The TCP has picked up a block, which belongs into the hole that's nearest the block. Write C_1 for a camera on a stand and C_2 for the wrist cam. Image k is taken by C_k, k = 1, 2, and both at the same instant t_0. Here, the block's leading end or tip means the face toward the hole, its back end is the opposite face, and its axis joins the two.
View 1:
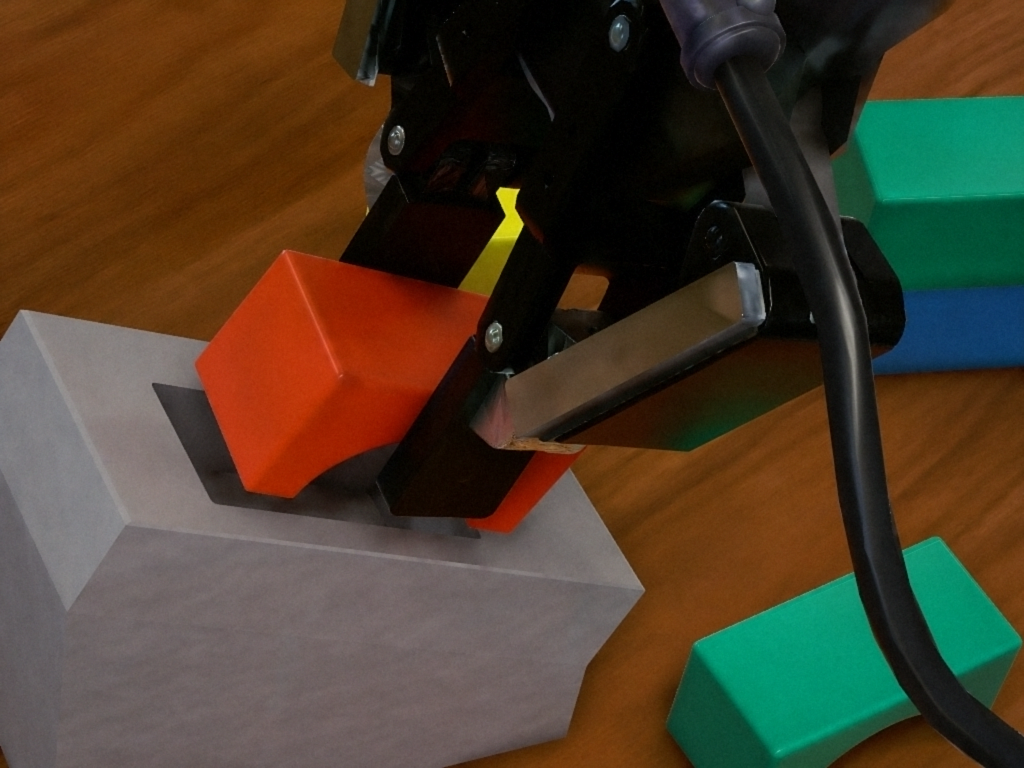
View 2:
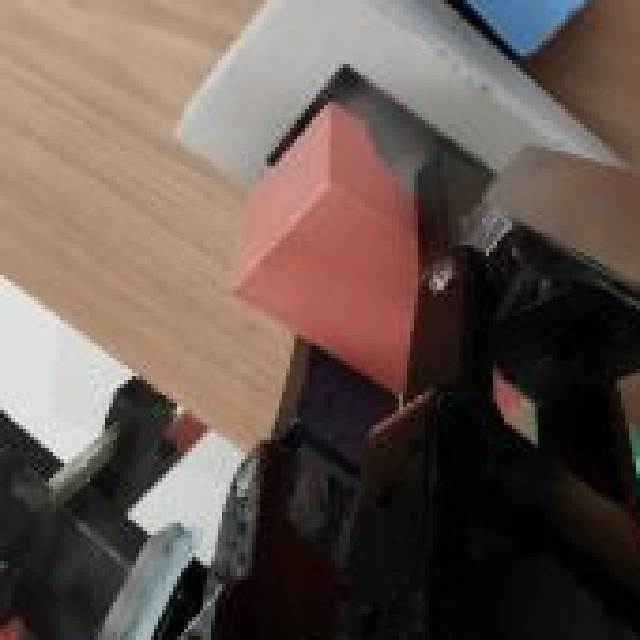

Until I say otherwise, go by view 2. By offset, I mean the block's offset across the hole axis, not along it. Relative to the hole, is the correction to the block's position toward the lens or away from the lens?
Toward the lens

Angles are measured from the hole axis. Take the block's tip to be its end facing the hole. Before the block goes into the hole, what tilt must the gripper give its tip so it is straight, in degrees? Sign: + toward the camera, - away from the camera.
-4.1°

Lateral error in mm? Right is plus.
-4.7 mm

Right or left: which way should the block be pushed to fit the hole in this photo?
It should be pushed to the right.

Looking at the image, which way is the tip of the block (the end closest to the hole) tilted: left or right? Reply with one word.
right

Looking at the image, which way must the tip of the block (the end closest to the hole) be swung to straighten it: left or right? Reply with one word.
left

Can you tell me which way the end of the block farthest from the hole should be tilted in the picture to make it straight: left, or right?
Right
